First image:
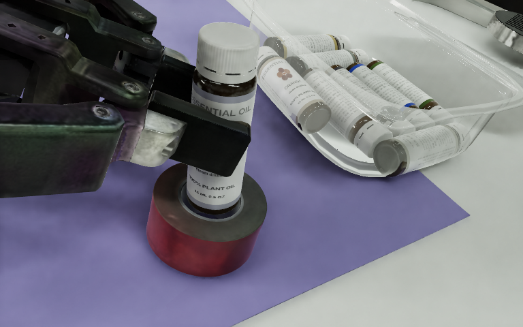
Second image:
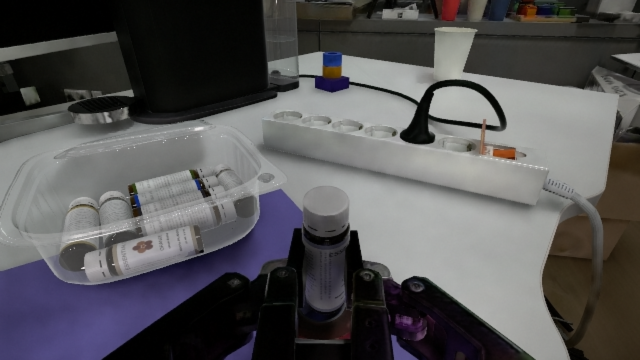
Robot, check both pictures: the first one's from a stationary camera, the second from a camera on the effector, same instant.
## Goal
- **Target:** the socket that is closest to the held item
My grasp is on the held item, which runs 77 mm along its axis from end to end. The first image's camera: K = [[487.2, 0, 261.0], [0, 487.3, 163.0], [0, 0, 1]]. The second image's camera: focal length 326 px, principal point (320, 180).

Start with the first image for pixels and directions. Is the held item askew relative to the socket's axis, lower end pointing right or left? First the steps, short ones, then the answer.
Lower end at (213, 197)
50 mm back along its center line: (223, 100)
If it were straight, that would be at (238, 103)
The difference has a component of 15.4 px left
At about 2.66 px/mm, that's 15.4 / 2.66 = 5.8 mm
Its top leans asin(5.8 / 50) = 7° that way, so its lower end points right
Answer: Right
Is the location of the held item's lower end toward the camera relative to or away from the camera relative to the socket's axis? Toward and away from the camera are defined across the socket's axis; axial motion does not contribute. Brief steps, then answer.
The first image: lower end at (213, 197), socket at (210, 196)
The second image: lower end at (325, 297), socket at (321, 300)
Let g be the gap along the axis, d the offset away from the first image's camera, and s the offset to the right in the first image
s ≈ 1.0 mm
In the first image it looks 0.1 mm out along the axis: 0.73 g + 0.68 d = 0.1
In the second image it looks 2.4 mm across the axis (right is positive): -0.99 d + 0.15 s = 2.4
Solving: g = 2.3 mm, d = -2.3 mm
Answer: Toward
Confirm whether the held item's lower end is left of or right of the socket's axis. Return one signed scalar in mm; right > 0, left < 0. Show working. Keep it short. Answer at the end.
Lower end at (213, 197), socket at (210, 196)
Gap along the axis ≈ 2.2 mm
Pushed straight in, it lands at (212, 200)
Its miss has a component of 2.2 px right
Scale that way ≈ 2.26 px/mm
Offset = 2.2 / 2.26 = 1.0 mm
Answer: 1.0
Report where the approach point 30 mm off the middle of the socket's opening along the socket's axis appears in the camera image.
(224, 144)
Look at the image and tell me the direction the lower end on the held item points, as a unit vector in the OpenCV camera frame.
[-0.14, 0.77, 0.62]
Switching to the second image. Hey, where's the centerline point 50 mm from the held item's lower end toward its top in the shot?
(325, 239)
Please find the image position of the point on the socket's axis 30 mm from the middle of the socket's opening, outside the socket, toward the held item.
(321, 264)
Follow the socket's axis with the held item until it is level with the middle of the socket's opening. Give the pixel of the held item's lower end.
(325, 299)
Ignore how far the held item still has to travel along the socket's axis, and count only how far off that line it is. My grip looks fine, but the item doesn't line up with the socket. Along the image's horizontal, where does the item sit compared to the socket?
To the right of it.
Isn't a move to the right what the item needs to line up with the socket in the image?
No
